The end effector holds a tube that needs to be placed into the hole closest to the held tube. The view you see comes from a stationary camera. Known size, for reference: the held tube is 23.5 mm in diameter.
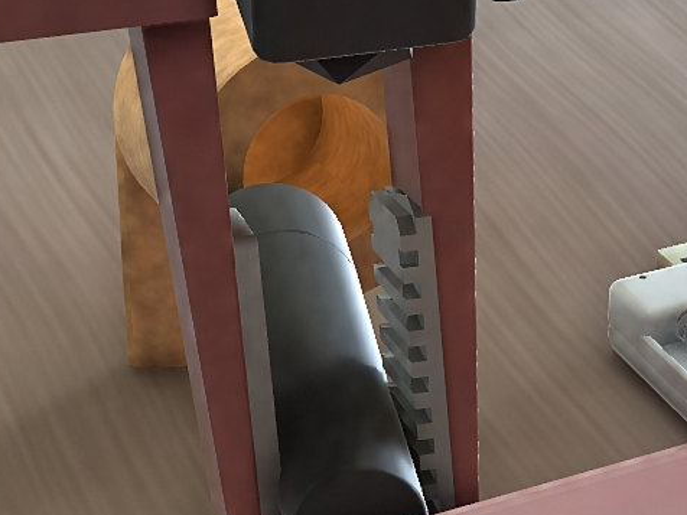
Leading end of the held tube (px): (266, 254)
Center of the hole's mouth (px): (320, 172)
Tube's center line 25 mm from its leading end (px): (291, 324)
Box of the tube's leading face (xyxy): [188, 180, 344, 325]
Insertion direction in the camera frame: [-0.28, -0.31, 0.91]
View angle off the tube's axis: 25°
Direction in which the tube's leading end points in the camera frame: [-0.15, -0.43, 0.89]
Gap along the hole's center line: 9.1 mm
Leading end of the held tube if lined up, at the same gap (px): (337, 187)
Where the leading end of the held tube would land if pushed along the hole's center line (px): (250, 237)

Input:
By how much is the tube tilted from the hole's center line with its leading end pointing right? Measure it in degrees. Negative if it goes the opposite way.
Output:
8

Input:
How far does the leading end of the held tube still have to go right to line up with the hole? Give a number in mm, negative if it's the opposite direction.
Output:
11.0

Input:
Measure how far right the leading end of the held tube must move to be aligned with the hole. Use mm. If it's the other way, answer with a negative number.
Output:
11.0

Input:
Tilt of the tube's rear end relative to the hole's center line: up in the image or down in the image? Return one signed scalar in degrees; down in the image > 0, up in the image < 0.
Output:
7

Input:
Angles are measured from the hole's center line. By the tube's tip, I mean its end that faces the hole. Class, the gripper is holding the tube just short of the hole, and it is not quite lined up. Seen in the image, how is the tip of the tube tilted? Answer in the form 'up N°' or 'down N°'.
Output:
up 7°

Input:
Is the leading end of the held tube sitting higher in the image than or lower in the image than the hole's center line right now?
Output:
Lower

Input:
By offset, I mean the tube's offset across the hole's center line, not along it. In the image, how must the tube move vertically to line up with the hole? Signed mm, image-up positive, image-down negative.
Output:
+9.4 mm
